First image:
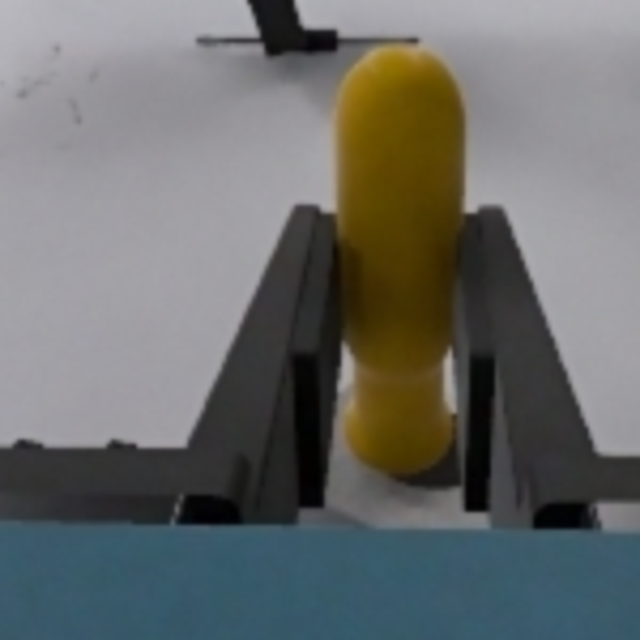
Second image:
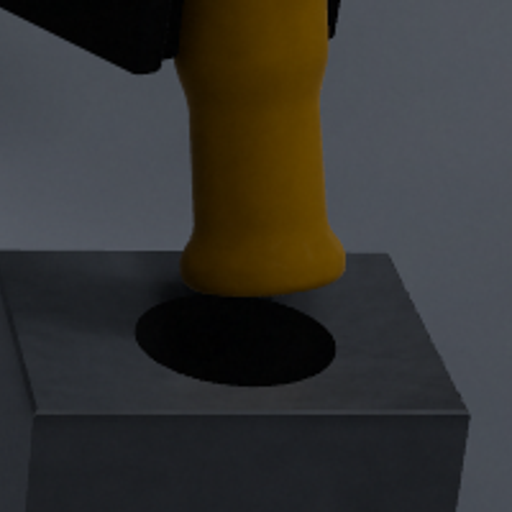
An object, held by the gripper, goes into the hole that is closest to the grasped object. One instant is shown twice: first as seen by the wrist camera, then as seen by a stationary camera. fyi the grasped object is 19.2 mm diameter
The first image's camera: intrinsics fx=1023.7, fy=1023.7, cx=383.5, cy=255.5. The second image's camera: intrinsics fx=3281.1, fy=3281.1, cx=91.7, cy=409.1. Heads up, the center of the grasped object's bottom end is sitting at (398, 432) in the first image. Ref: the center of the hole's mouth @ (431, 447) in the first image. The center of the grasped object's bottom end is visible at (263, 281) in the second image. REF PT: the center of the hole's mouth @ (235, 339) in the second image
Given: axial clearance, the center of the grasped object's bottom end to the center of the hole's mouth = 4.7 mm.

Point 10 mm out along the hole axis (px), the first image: (435, 401)
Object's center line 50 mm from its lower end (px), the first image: (399, 216)
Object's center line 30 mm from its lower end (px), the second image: (249, 23)
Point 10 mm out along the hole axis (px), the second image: (244, 260)
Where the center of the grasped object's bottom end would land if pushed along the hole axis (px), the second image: (259, 318)
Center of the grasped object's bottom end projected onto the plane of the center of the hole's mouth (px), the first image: (397, 454)

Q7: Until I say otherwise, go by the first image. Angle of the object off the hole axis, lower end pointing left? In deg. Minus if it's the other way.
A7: -2

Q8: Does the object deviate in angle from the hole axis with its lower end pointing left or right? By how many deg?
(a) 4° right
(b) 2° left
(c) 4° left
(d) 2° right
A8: d

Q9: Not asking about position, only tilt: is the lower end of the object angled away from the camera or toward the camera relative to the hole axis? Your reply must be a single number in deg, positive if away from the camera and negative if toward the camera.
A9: 16

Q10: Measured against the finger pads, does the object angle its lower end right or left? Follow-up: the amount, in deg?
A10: 0°

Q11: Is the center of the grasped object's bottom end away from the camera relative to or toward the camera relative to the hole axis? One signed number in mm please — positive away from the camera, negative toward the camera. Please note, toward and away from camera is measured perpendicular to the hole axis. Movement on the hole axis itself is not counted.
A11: -2.9

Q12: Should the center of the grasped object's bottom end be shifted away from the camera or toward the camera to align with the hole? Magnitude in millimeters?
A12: Away, 2.9 mm

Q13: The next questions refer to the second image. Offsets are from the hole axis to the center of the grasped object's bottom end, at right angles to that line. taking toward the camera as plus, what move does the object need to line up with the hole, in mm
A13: +6.2 mm

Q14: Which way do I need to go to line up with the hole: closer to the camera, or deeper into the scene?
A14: Closer to the camera.
